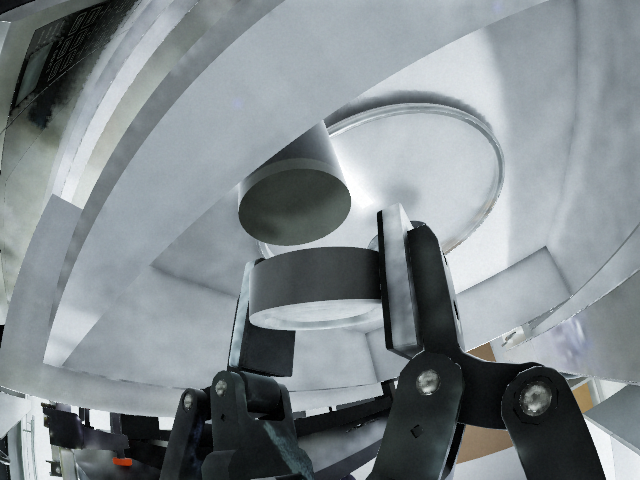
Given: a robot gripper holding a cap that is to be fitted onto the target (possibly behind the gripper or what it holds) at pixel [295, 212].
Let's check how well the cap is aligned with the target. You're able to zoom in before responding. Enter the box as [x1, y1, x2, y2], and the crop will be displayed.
[160, 100, 470, 410]
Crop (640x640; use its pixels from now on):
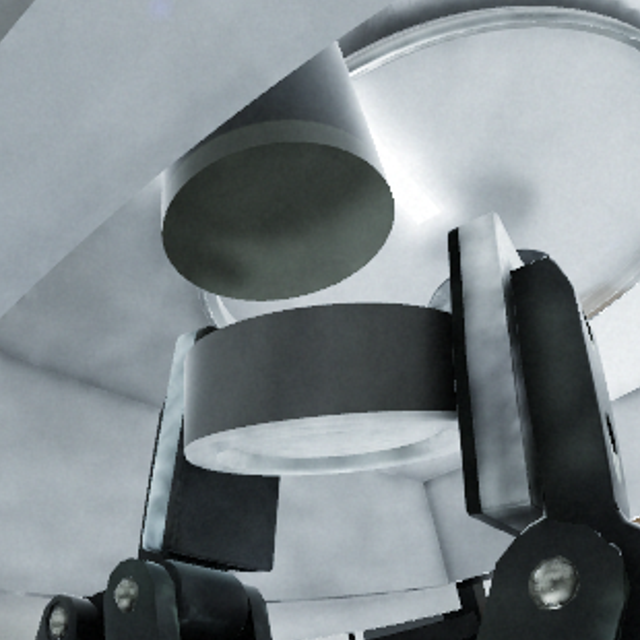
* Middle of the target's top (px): (280, 233)
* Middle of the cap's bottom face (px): (332, 362)
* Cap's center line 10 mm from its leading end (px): (339, 433)
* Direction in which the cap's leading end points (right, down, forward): [-0.08, -0.90, 0.43]
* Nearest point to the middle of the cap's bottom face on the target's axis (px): (307, 379)
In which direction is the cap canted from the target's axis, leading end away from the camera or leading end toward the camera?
Toward
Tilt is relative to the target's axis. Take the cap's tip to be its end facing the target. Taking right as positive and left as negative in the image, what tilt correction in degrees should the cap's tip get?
-7°
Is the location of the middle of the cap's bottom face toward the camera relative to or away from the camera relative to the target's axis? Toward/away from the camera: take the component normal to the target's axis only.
Toward
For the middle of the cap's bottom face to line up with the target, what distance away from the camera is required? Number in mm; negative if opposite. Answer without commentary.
+4
